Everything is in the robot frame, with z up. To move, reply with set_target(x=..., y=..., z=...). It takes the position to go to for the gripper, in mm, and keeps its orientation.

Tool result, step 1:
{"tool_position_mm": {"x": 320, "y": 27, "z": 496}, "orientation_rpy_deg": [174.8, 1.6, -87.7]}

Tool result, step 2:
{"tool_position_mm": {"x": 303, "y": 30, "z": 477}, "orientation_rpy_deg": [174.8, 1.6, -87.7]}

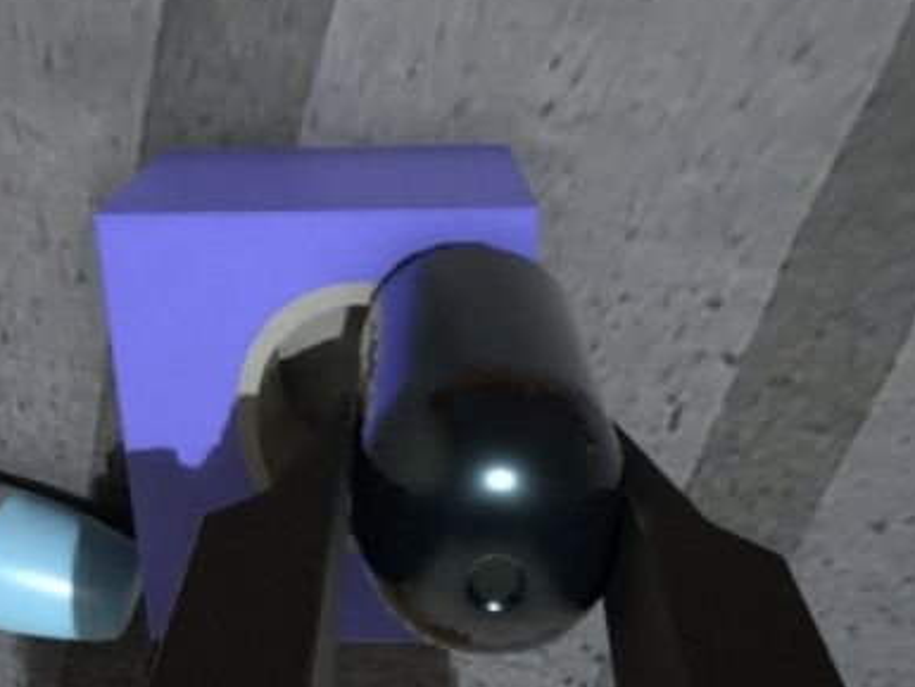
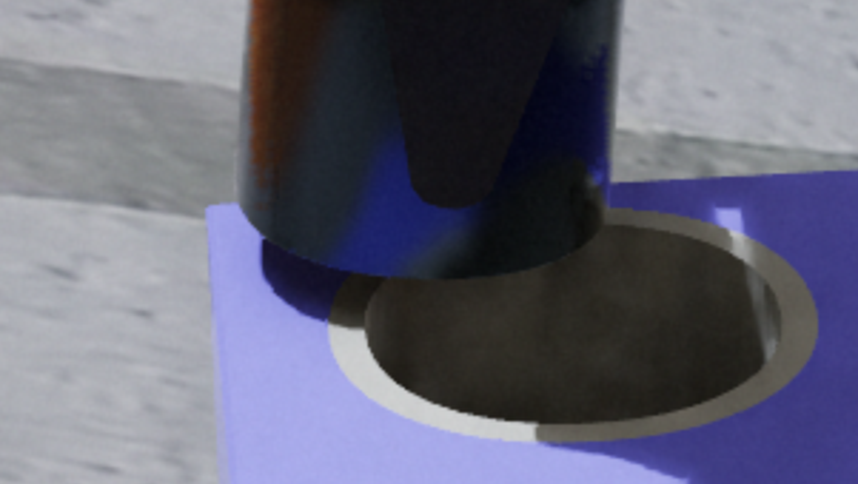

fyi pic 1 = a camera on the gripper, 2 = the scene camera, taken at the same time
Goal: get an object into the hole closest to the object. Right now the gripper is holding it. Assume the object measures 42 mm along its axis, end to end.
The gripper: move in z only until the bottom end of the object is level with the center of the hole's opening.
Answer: set_target(x=303, y=30, z=471)
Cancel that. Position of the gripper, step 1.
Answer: {"x": 320, "y": 27, "z": 496}
